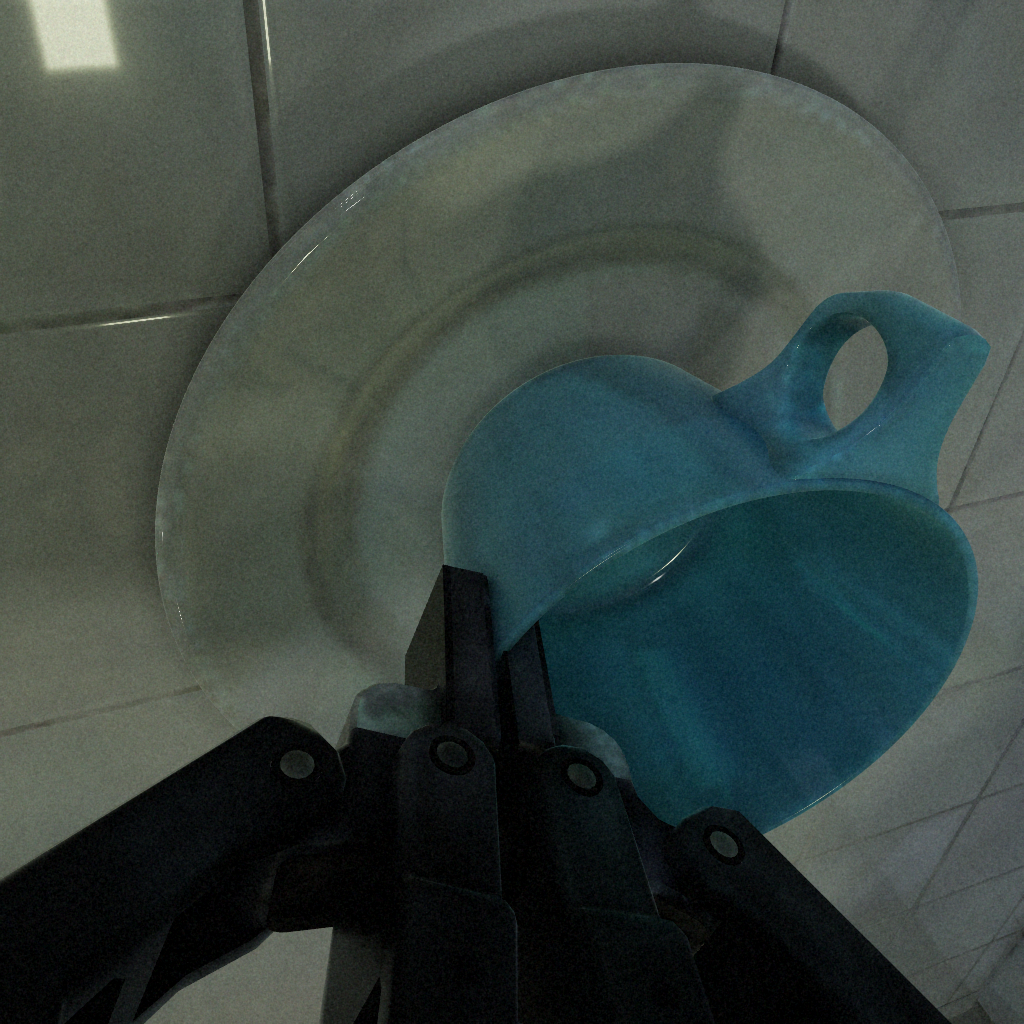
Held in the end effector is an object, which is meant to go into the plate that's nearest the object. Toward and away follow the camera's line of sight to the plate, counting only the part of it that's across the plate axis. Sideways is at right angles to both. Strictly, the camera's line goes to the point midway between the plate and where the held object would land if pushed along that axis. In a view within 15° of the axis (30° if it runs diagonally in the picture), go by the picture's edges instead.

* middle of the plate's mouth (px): (603, 513)
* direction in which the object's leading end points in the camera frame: [-0.31, -0.59, 0.75]
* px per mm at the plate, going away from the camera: 2.7
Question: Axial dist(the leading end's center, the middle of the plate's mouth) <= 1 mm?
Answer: no
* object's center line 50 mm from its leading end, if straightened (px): (702, 645)
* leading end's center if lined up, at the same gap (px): (630, 551)
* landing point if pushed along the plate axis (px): (562, 449)
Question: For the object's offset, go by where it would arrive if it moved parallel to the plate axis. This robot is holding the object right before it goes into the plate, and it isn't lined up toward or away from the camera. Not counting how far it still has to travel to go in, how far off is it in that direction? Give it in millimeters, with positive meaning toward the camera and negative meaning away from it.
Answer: +25.8 mm
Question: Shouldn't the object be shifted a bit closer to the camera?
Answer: No
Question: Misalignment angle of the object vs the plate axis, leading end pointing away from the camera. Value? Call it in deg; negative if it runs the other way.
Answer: 3
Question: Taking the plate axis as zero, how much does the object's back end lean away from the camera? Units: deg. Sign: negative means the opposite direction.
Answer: -3
